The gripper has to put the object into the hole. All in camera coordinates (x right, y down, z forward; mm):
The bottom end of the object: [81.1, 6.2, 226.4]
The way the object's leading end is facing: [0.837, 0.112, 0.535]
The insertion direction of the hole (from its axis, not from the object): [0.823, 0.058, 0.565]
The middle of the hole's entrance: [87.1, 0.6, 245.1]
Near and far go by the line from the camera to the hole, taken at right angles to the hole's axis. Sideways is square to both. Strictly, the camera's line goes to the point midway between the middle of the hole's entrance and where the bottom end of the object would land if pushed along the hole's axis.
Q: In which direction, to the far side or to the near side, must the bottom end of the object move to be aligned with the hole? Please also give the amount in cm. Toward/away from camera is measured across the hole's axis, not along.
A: 1.23 cm to the far side

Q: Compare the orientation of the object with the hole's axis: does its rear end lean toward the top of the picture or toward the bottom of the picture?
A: up

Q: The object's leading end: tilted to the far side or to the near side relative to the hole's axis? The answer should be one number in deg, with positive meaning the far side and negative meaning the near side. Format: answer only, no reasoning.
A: -2

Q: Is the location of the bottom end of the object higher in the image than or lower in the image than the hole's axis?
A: lower
